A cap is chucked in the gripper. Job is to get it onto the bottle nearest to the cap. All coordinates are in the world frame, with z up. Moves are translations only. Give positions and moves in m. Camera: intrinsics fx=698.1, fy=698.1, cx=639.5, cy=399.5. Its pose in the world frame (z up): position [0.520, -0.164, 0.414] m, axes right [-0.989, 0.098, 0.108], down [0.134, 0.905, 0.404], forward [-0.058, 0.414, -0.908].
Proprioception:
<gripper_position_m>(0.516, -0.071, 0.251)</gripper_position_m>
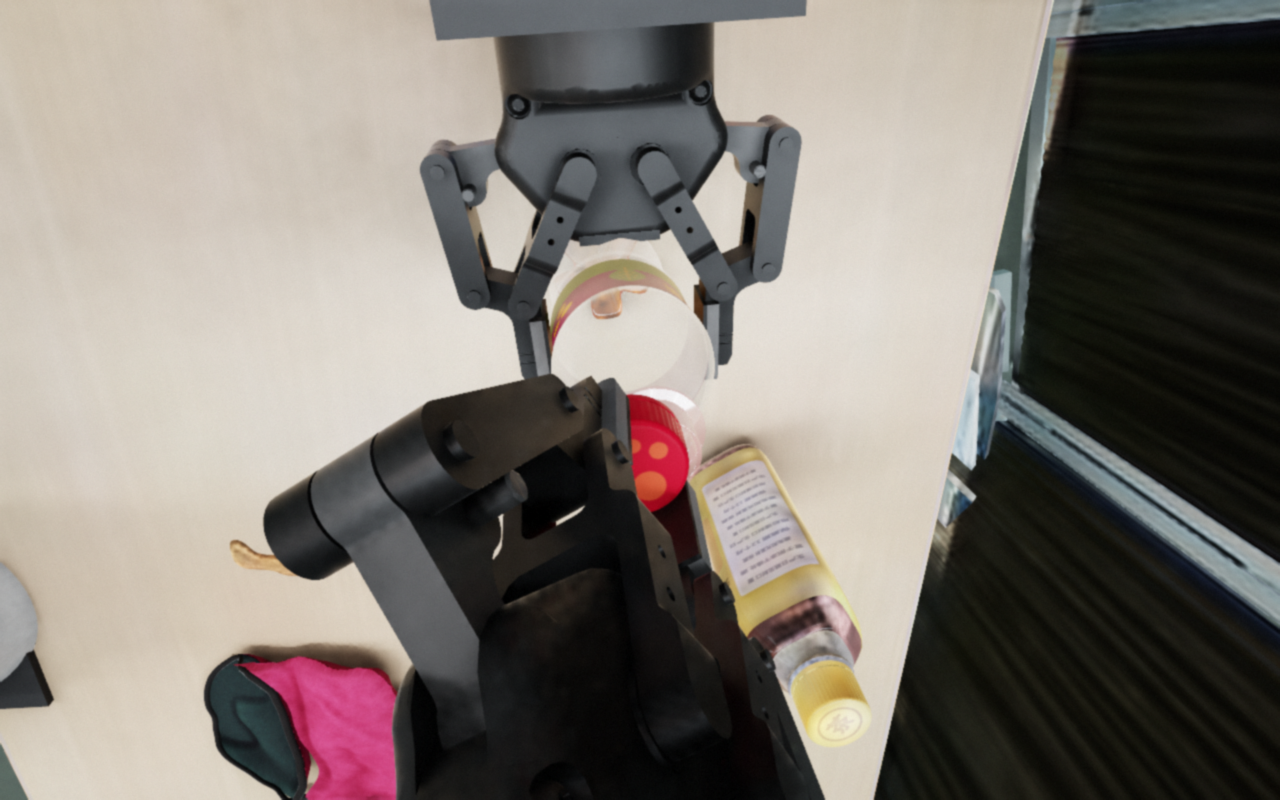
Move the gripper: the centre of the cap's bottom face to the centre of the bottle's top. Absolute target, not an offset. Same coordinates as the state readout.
(0.507, -0.060, 0.243)

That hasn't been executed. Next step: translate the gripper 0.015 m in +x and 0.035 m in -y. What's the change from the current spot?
(0.015, -0.035, 0.000)
